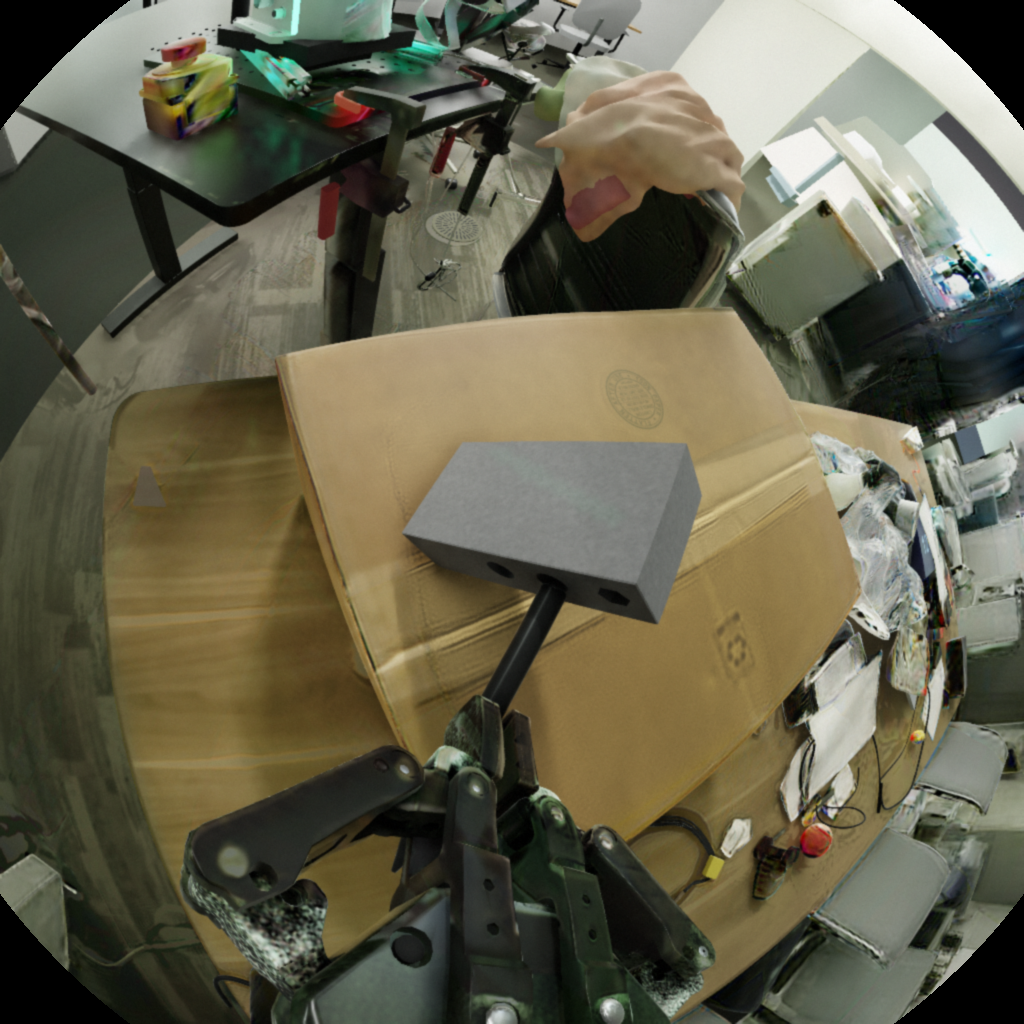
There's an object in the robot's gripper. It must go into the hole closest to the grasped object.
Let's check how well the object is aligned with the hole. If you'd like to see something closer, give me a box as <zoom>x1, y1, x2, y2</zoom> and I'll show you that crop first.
<zoom>470, 530, 620, 680</zoom>
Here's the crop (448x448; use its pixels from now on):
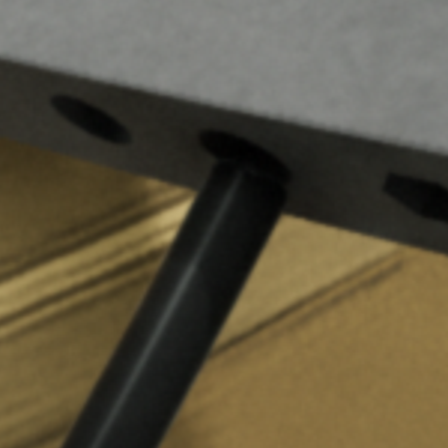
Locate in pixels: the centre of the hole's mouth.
(245, 157)
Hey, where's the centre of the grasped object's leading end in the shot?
(255, 173)
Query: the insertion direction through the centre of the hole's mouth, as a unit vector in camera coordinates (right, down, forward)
[0.45, -0.80, 0.40]
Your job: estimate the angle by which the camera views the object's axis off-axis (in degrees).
76°
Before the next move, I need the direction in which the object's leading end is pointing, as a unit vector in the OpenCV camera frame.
[0.47, -0.81, 0.34]
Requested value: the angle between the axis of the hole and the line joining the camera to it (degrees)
72°
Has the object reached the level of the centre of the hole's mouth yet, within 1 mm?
Yes
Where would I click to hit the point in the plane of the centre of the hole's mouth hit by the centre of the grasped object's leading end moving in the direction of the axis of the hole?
(257, 168)
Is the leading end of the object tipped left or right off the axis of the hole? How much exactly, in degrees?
Right, 1°
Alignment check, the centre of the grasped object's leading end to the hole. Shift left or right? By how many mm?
Left, 2 mm
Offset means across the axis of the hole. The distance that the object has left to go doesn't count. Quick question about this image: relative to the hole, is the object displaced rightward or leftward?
It's displaced rightward.
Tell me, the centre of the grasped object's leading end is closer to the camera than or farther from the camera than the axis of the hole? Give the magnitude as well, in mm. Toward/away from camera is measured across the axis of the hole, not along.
Farther, 2 mm
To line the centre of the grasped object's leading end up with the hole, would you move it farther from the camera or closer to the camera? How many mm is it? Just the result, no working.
Closer, 2 mm
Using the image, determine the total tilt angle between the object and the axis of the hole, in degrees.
4°
